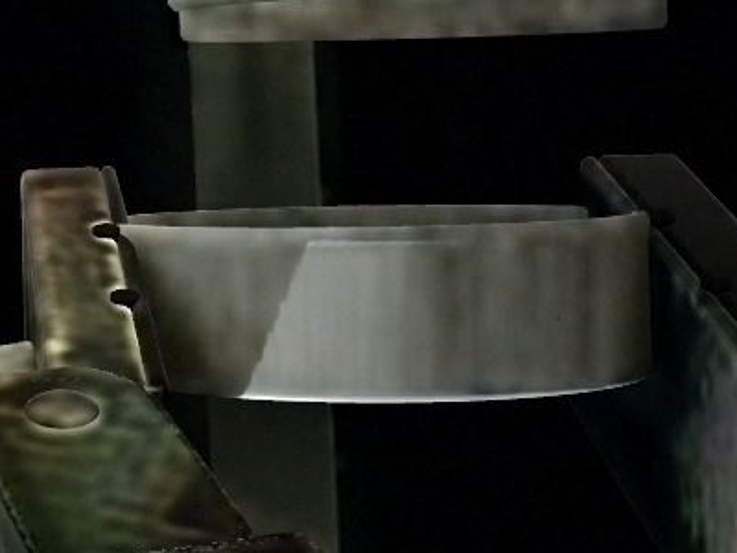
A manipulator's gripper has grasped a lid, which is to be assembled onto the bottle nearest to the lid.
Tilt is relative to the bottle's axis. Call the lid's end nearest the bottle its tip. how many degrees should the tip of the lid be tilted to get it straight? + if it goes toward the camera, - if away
+3.4°
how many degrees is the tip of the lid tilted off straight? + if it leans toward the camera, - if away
-3.4°
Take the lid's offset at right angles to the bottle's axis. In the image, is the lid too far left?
Yes
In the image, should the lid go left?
No
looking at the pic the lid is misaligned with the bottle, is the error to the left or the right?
to the left
